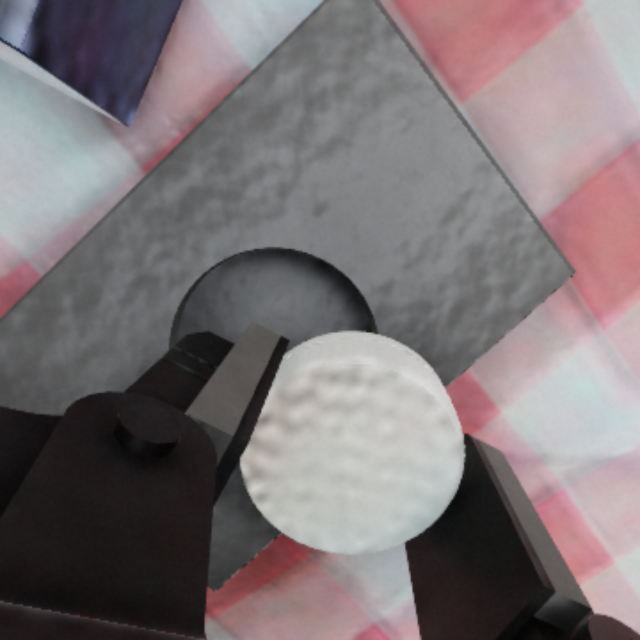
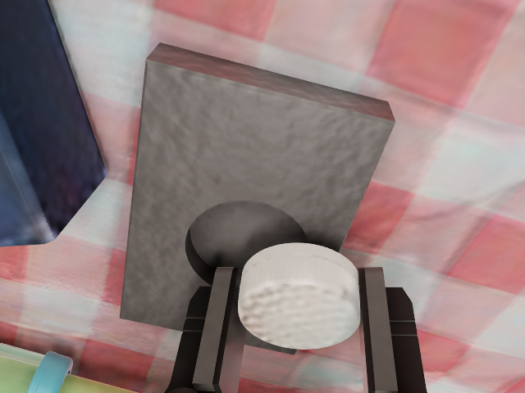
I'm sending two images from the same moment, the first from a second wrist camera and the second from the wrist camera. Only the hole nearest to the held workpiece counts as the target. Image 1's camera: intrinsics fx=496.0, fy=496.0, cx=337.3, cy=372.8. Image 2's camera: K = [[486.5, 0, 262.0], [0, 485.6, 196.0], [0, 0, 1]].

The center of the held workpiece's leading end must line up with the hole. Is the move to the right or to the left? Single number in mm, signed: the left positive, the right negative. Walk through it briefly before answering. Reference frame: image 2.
Leading end at (300,281), hole at (247,251)
Gap along the axis ≈ 10.3 mm
Pushed straight in, it lands at (300,258)
Its miss has a component of 53.7 px to the right
Scale that way ≈ 3.12 px/mm
Offset = 53.7 / 3.12 = 17.2 mm
Answer: +17.2
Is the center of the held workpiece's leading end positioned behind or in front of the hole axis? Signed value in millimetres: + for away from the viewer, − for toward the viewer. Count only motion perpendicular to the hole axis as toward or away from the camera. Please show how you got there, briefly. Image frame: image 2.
Leading end at (300,281), hole at (247,251)
Gap along the axis ≈ 10.3 mm
Pushed straight in, it lands at (300,258)
Its miss has a component of 2.9 px away from the viewer
Scale that way ≈ 2.38 px/mm
Offset = 2.9 / 2.38 = 1.2 mm
Answer: +1.2
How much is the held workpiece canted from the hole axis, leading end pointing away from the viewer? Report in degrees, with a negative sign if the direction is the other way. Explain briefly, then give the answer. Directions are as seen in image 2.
If it were straight, the held workpiece would be seen about 43° from end-on
It's seen about 53° from end-on
Its tail end leans 53 - 43 = 10° away from the viewer, so its leading end points toward the viewer
Answer: -10
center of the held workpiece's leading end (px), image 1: (350,426)
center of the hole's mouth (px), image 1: (276,355)
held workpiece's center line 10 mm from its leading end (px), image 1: (351,454)
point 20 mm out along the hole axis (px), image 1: (275,380)
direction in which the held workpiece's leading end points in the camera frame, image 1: [0.01, -0.34, 0.94]
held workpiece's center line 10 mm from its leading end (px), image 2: (298,309)
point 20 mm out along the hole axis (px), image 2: (240,296)
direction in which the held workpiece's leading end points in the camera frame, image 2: [0.09, -0.68, 0.72]
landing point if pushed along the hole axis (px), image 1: (343,409)
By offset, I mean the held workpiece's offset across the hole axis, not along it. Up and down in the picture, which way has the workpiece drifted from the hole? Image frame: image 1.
Down
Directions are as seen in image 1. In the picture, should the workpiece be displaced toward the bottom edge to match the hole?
No
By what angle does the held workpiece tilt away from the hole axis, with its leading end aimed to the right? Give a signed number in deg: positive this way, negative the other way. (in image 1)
+7
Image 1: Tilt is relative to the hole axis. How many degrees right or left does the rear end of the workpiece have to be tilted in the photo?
7° right.
